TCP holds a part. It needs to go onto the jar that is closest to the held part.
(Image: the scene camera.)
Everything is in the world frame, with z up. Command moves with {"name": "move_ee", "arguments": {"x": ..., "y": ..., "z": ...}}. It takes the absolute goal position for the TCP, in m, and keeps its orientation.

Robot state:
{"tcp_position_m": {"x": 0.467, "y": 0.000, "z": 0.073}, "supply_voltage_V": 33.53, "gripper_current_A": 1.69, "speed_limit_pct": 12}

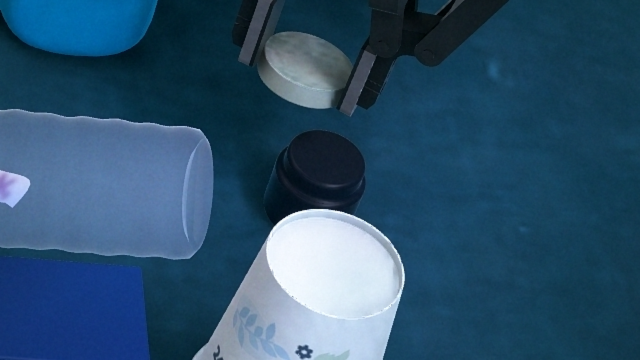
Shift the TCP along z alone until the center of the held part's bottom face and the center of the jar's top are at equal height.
{"name": "move_ee", "arguments": {"x": 0.467, "y": 0.000, "z": 0.044}}
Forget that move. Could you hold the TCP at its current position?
{"name": "move_ee", "arguments": {"x": 0.467, "y": 0.000, "z": 0.073}}
